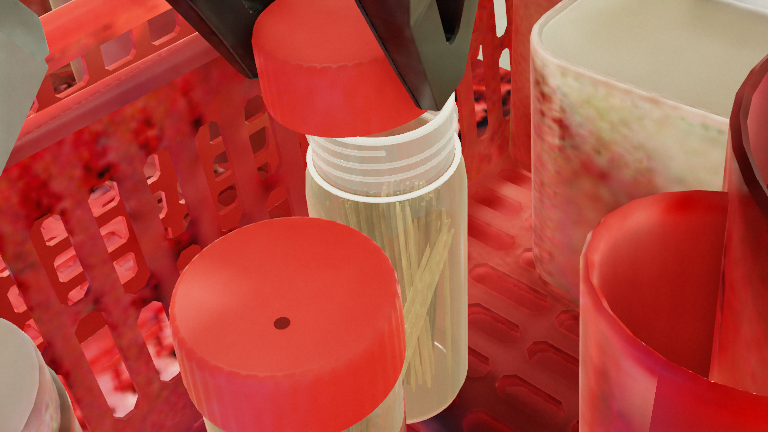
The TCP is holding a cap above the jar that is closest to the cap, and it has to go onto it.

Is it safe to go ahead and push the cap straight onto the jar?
Not yet. Tilt the cap's rear end 4° right, pivoting on its bottom. Shift the cap 4.8 mm right. Then guide it straight on.
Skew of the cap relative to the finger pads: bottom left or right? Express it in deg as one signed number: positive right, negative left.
0
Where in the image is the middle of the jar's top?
(379, 96)
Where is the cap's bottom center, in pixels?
(356, 81)
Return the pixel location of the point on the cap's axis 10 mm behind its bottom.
(350, 43)
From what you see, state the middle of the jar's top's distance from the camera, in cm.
21.0 cm
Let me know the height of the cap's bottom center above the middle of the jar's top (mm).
3.9
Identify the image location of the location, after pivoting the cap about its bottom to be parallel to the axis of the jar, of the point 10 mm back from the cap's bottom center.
(353, 43)
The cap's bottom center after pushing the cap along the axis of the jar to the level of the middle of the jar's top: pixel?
(358, 96)
